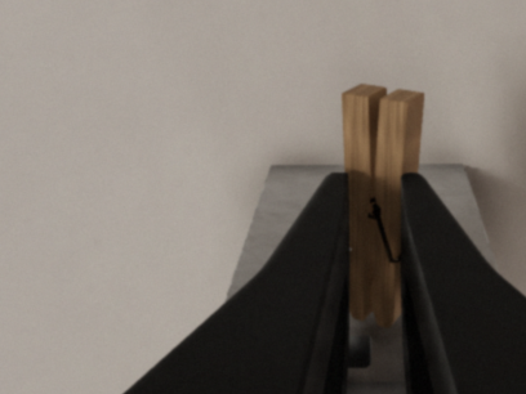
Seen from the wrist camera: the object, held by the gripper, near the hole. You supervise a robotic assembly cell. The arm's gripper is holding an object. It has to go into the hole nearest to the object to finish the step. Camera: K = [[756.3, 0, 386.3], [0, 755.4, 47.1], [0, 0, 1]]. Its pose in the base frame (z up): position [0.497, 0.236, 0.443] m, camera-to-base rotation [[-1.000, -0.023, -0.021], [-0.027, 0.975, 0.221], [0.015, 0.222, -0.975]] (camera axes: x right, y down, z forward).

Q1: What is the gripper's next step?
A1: Turn the object 27° counterclockwise, as seen from its rear end. Shift the object 6.2 mm left and 6.0 mm toward the camera. Then slide it straight in.

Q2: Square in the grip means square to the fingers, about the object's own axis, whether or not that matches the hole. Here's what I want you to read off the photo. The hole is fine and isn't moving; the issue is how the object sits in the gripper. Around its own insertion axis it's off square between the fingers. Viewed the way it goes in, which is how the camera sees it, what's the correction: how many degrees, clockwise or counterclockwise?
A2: 27 degrees counterclockwise

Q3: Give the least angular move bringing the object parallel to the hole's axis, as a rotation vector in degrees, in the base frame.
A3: [0, 0, 1]

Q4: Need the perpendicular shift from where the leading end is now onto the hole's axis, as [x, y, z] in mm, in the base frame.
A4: [6.1, 0.2, 6.2]

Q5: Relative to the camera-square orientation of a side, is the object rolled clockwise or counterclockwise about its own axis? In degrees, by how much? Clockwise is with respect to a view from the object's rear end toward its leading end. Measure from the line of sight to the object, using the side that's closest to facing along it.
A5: 25° clockwise

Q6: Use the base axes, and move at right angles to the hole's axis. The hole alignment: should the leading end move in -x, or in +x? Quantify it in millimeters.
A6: 6.1 mm +x
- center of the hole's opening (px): (339, 351)
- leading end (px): (379, 313)
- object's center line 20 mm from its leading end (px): (381, 196)
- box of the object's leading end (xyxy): [347, 297, 410, 330]
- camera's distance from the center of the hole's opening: 12.4 cm
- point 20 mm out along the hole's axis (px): (337, 230)
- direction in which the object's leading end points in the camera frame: [-0.02, 0.98, 0.21]
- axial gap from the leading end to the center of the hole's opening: 2.5 mm
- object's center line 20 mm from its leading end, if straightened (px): (379, 196)
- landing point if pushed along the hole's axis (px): (379, 327)
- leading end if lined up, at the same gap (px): (338, 336)
